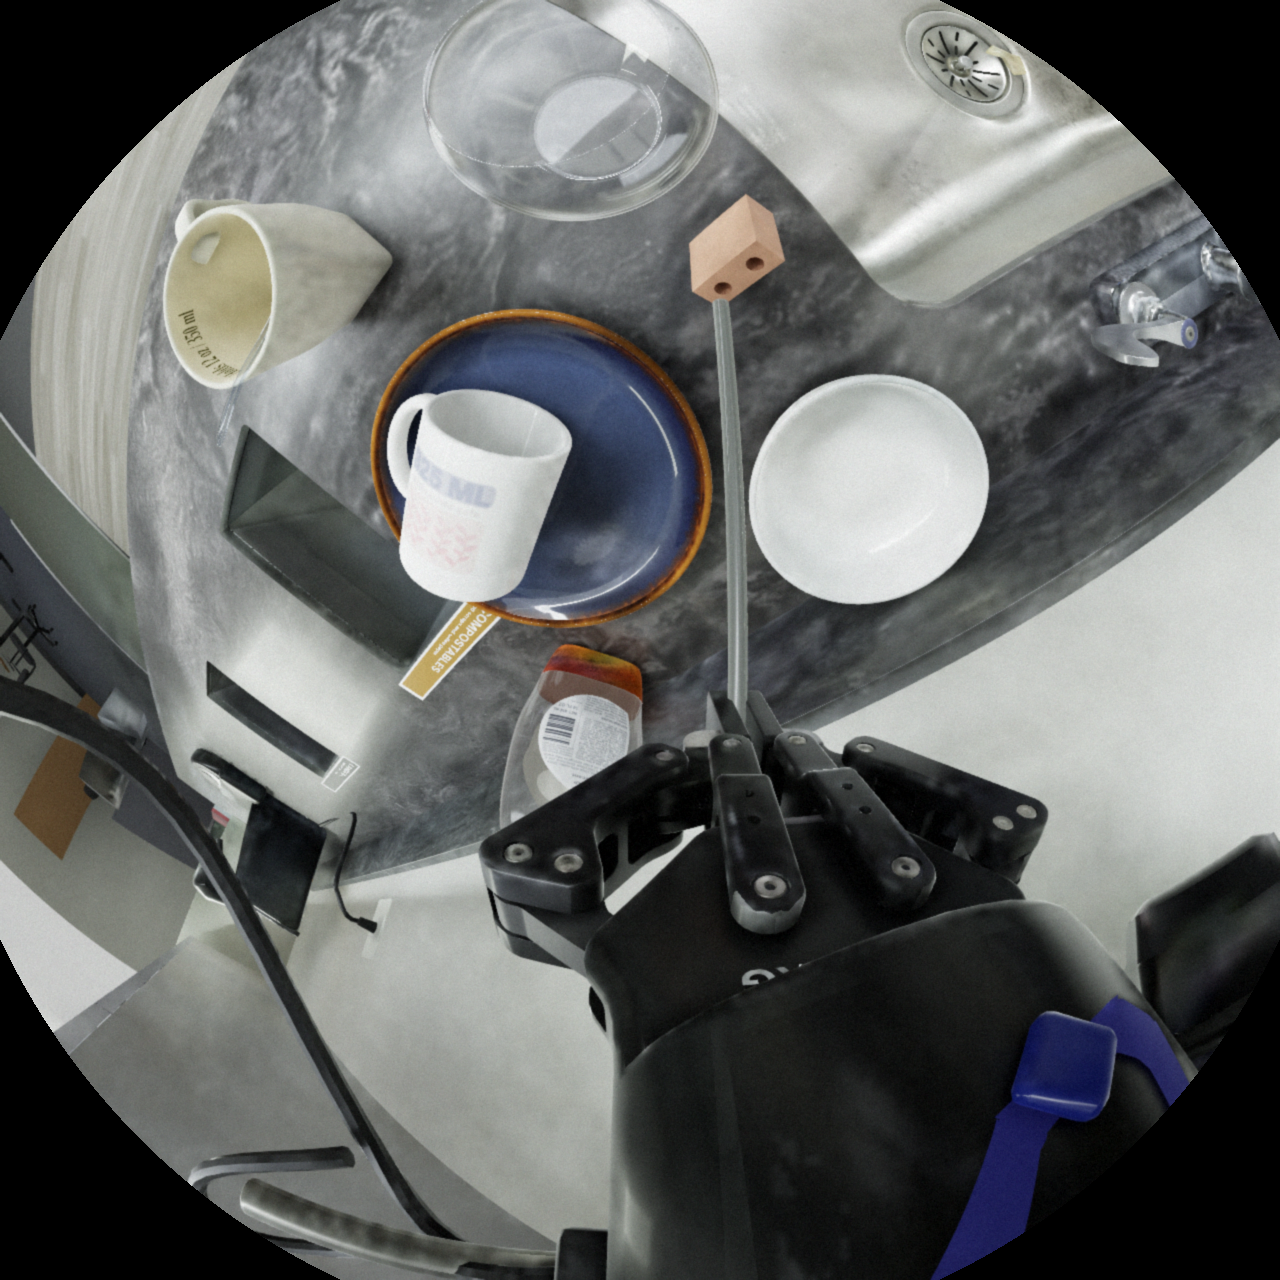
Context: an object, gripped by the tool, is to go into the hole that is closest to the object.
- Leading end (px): (720, 303)
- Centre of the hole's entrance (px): (723, 288)
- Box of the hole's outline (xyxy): [714, 282, 732, 294]
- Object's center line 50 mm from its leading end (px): (729, 402)
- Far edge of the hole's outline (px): (723, 294)
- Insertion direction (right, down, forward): [0.03, -0.99, 0.13]
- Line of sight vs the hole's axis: 42°
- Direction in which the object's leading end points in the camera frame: [0.00, -1.00, 0.02]
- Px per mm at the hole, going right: 2.5
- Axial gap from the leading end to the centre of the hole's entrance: 3 mm
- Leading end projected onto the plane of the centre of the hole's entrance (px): (720, 298)

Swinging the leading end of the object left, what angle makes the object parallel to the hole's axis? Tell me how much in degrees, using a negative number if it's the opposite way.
0

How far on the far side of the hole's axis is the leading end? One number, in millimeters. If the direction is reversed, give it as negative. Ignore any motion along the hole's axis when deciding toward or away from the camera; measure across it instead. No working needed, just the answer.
6

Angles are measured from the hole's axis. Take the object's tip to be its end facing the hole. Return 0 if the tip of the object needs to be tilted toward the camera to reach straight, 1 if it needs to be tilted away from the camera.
1

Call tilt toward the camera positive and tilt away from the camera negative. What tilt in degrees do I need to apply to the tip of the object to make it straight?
-6°
